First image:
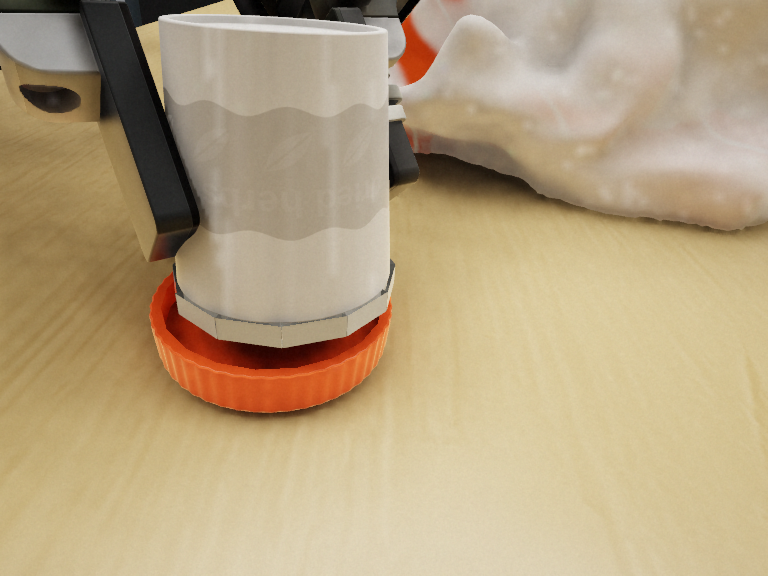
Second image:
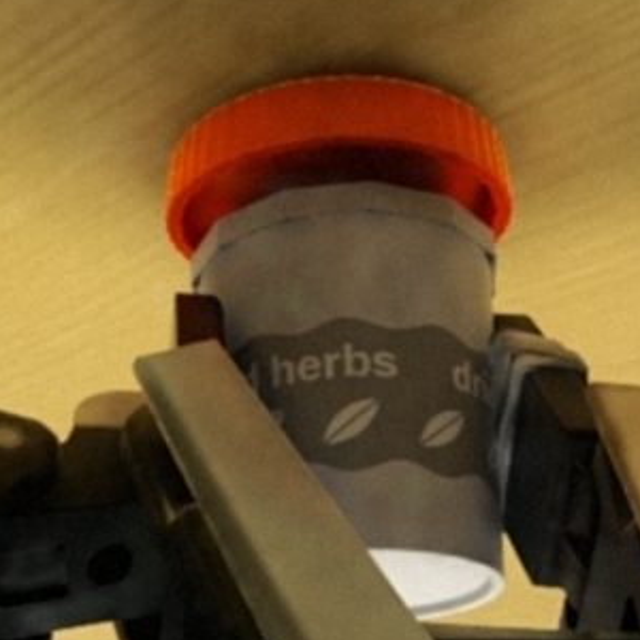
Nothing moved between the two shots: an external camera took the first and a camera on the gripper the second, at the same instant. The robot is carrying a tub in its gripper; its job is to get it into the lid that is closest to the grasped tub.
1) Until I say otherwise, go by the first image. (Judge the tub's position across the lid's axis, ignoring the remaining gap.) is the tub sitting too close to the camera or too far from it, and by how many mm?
too close to the camera, 2 mm
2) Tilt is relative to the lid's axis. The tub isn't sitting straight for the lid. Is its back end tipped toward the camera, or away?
Away
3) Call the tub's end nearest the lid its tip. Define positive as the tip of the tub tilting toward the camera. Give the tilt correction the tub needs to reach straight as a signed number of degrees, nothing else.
-4
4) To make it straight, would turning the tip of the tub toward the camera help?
No
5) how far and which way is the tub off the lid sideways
2 mm right
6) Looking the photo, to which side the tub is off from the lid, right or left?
Right
